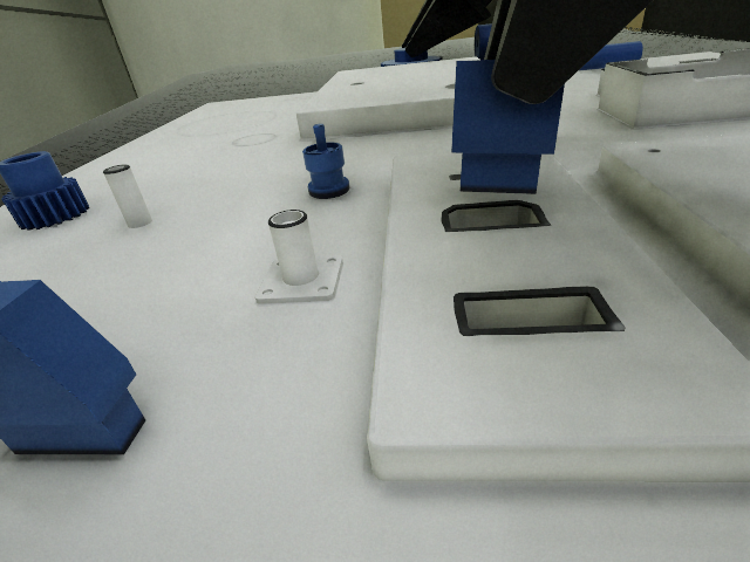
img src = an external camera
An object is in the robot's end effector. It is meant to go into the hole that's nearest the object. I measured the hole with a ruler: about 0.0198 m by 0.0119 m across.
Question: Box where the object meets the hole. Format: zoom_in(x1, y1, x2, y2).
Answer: zoom_in(390, 70, 620, 300)
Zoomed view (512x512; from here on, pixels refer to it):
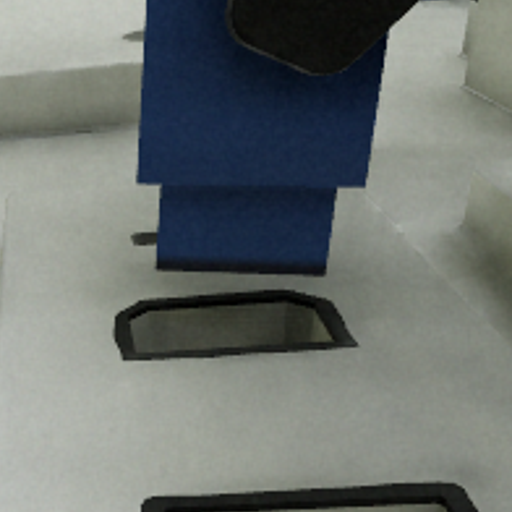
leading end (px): [238, 264]
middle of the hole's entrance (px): [225, 322]
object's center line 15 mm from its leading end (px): [253, 111]
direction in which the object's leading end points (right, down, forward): [0.02, 0.91, 0.42]
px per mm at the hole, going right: 9.9
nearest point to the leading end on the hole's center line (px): [228, 277]
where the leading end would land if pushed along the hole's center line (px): [235, 308]

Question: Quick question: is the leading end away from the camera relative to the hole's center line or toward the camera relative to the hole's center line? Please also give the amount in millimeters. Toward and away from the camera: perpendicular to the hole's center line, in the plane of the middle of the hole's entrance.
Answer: away, 3.5 mm

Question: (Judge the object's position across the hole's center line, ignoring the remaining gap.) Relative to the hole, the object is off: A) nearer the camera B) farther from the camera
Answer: B

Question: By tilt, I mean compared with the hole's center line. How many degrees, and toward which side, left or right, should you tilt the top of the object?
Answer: 3 degrees, left

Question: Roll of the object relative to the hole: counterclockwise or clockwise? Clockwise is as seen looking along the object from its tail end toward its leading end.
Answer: clockwise

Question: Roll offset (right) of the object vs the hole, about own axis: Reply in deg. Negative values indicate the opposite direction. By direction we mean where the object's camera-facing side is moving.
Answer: -10

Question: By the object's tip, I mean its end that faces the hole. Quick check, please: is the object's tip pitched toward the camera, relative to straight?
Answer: Yes

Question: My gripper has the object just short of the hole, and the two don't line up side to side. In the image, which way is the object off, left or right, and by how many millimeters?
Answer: Right, 0.9 mm

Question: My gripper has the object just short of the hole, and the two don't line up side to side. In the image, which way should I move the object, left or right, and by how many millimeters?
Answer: Left, 0.9 mm
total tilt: 9°
